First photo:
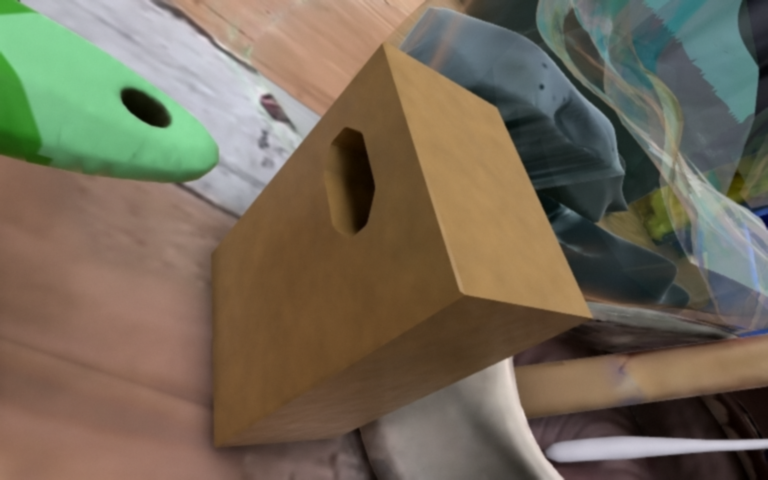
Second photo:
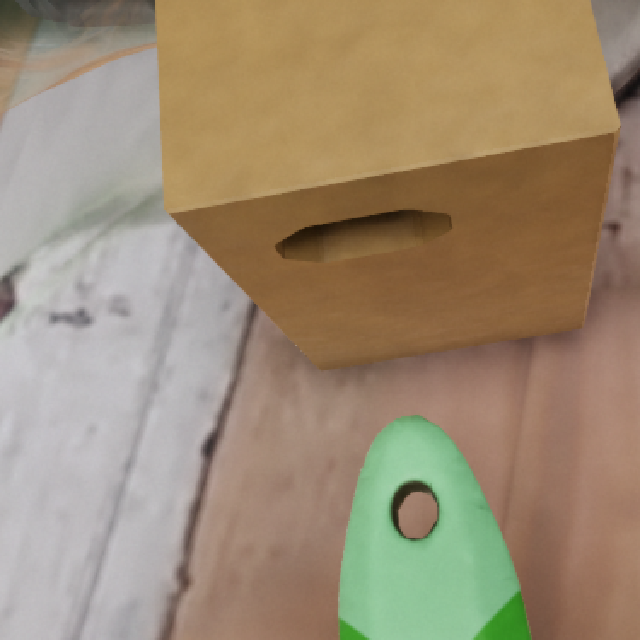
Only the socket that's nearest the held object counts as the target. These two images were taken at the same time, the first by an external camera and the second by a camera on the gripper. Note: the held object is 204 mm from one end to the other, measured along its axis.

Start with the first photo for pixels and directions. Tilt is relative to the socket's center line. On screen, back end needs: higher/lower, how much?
Lower, 6°
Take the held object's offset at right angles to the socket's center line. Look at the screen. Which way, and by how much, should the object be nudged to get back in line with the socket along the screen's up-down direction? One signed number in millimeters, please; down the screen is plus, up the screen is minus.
-4.5 mm
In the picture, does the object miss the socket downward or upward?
It misses downward in the picture.
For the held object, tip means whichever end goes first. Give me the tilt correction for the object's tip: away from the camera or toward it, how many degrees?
Toward the camera, 6°
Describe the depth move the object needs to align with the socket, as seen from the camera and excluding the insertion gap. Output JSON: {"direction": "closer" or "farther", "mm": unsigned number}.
{"direction": "closer", "mm": 0.6}
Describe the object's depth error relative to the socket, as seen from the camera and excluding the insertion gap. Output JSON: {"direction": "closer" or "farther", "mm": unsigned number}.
{"direction": "farther", "mm": 0.6}
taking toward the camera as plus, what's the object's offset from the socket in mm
-0.6 mm
